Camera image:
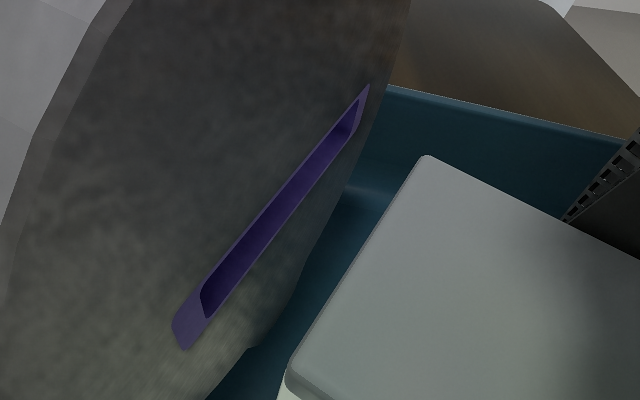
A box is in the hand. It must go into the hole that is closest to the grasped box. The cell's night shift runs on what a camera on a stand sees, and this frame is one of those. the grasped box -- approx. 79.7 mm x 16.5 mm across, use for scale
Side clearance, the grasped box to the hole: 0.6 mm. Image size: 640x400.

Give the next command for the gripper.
Swing the box's rear end 3 deg up in the image, pivoting on its leading end. Move the box 5.5 mm up in the image and 2.5 mm toward the camera. Then guide it straight in.
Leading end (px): (363, 248)
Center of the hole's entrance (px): (296, 190)
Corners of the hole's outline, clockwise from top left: (360, 95), (350, 135), (206, 322), (197, 290)
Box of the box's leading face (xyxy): [279, 150, 423, 384]
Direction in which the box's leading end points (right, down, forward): [-0.85, -0.48, 0.23]
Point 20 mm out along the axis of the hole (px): (358, 223)
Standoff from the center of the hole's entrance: 24.0 mm
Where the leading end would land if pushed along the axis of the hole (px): (289, 208)
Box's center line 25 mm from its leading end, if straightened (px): (448, 292)
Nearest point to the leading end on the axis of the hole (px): (372, 230)
